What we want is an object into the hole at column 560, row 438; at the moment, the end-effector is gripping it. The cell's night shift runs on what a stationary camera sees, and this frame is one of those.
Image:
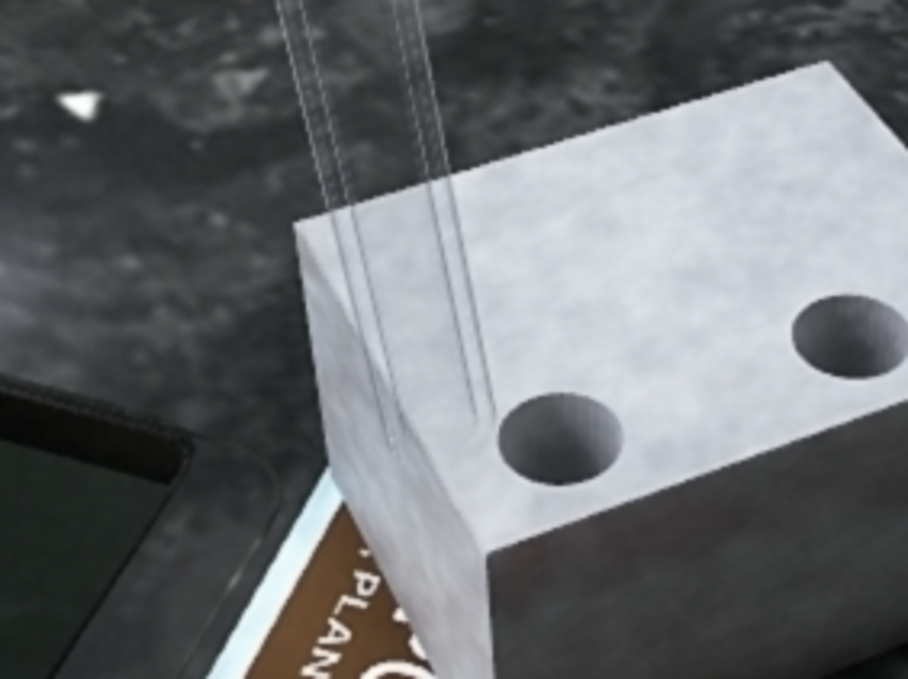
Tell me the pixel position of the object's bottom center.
(440, 426)

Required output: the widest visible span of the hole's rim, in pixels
126 px

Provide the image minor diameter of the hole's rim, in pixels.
92 px

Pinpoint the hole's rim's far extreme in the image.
(556, 392)

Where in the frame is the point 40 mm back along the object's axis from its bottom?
(356, 46)

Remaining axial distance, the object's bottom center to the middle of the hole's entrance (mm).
4.3 mm

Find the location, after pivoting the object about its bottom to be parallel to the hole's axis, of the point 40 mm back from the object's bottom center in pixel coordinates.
(407, 53)

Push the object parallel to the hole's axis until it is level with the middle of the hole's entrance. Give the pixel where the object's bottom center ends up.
(443, 459)

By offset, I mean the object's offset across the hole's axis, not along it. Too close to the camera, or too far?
Too close.

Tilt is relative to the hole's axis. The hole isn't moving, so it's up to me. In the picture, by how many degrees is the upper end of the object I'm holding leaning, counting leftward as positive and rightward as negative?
5°

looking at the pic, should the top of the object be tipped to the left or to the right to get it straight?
right

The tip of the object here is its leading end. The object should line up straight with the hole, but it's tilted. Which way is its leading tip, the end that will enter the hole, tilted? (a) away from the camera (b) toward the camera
b

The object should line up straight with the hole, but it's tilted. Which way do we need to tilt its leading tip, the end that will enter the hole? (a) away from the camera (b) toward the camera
a
